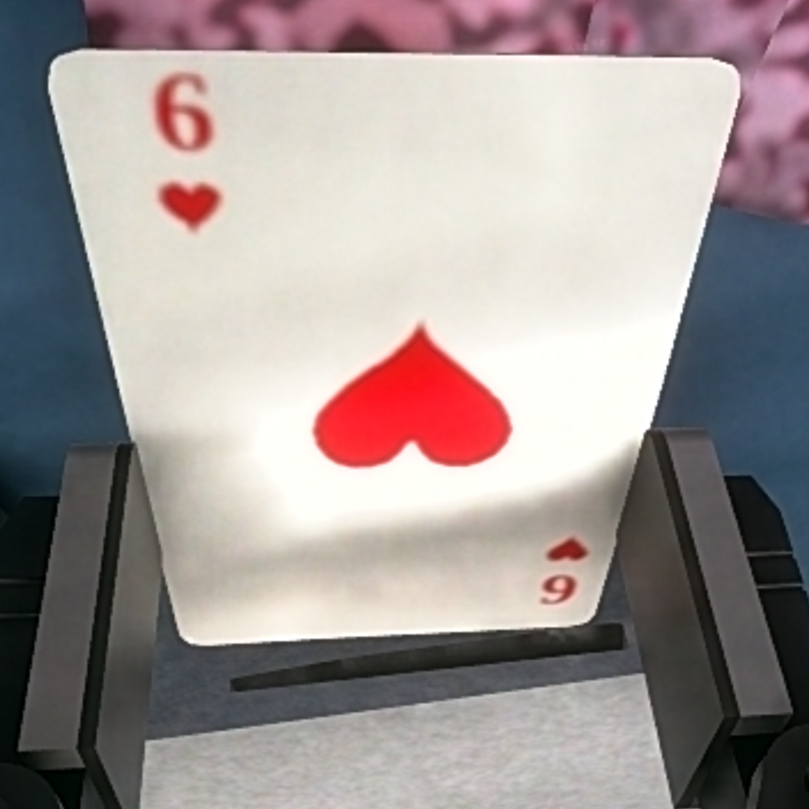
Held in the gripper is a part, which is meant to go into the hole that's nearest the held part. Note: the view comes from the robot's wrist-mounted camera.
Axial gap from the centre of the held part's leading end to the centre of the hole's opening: 15.9 mm
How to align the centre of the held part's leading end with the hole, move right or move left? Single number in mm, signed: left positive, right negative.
-4.3
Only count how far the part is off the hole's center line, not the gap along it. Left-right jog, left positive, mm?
-4.3 mm
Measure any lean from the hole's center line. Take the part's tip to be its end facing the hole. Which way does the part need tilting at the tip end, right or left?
Right
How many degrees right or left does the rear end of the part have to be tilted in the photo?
8° left.
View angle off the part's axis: 32 deg
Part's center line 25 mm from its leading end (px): (392, 524)
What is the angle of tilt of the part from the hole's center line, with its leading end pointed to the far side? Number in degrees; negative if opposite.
5
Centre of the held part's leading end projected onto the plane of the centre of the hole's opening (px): (406, 697)
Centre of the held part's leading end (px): (390, 635)
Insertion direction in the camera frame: [0.11, 0.67, 0.74]
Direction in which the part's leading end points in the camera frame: [-0.05, 0.63, 0.78]
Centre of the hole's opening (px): (426, 657)
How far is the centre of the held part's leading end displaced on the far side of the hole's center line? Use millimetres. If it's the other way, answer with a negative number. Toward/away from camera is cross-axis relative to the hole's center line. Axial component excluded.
-6.1
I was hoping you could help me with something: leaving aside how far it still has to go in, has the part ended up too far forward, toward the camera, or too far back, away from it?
forward
